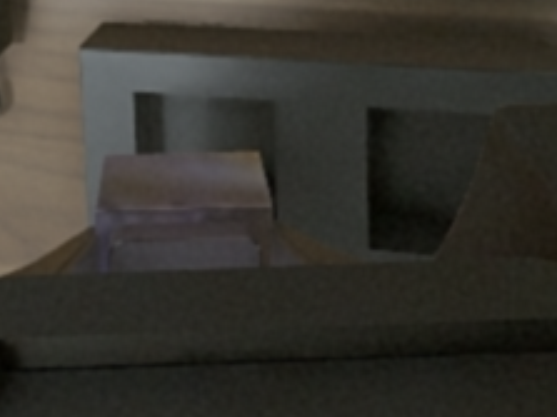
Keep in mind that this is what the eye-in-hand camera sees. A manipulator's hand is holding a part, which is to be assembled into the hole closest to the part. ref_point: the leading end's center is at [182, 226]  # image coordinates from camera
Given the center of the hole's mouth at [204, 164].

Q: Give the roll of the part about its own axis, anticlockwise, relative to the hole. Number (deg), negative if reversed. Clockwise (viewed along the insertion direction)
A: -1
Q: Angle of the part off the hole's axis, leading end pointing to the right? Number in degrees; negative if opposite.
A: -13
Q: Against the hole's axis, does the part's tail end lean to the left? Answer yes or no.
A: No
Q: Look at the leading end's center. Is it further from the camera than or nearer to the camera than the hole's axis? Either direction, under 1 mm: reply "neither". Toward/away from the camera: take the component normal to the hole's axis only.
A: neither
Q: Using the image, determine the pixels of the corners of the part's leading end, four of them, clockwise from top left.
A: [102, 154], [259, 150], [260, 296], [107, 300]
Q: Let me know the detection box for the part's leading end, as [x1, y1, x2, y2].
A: [102, 150, 260, 300]
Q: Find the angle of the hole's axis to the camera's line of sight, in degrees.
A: 31°
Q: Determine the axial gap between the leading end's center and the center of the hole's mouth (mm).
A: 24 mm
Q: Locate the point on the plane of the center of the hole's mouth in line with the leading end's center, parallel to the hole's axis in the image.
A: [204, 165]
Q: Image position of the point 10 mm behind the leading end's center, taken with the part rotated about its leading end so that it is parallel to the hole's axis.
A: [171, 257]
